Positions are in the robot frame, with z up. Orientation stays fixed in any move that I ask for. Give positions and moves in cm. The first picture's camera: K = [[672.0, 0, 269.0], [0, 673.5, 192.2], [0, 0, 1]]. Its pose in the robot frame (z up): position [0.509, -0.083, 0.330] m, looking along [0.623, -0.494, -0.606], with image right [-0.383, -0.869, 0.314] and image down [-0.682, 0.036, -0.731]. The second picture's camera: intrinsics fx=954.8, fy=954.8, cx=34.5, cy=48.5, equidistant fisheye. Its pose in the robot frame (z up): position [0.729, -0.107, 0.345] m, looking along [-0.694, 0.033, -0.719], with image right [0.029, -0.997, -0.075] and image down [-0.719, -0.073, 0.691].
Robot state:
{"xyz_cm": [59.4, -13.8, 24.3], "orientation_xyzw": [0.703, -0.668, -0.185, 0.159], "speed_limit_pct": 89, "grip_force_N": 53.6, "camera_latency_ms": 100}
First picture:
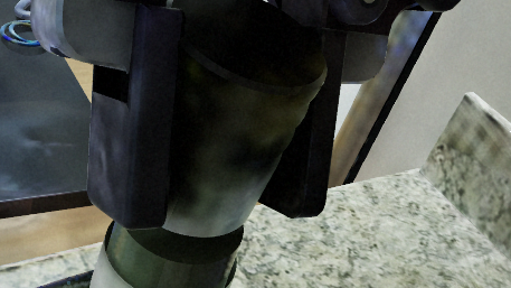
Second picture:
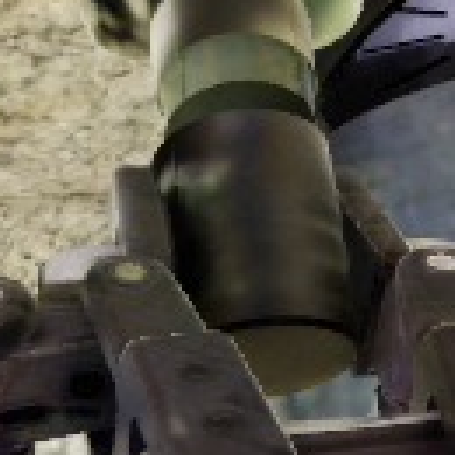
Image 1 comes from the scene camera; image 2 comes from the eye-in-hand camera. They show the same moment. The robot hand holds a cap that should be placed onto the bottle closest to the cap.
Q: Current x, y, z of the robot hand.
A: [59.4, -13.8, 24.3]
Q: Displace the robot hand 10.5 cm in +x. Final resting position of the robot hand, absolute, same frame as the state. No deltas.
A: [69.9, -13.8, 24.3]
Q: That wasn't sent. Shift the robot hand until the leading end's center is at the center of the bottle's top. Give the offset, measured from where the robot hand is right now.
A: [-0.2, -0.1, -0.9]
